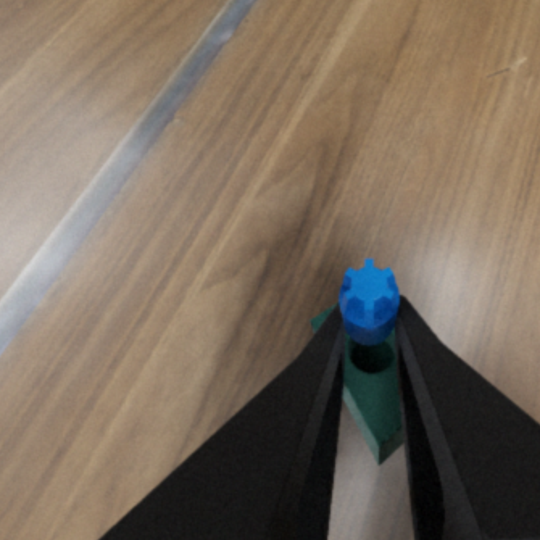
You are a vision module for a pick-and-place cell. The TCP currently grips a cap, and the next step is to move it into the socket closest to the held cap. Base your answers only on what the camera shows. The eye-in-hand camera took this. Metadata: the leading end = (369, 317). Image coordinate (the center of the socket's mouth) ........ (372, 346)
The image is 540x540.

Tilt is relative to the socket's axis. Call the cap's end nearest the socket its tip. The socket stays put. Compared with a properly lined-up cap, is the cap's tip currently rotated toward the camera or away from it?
The tip is rotated 7° away from the camera.
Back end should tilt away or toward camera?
away
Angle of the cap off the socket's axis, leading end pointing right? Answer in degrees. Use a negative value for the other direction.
-1
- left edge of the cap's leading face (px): (343, 318)
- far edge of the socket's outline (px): (371, 321)
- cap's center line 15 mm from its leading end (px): (369, 301)
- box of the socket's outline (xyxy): [347, 321, 396, 373]
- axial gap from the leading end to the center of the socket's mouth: 25 mm
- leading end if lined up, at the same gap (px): (371, 316)
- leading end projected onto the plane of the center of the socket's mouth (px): (370, 347)
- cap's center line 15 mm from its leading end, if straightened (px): (368, 295)
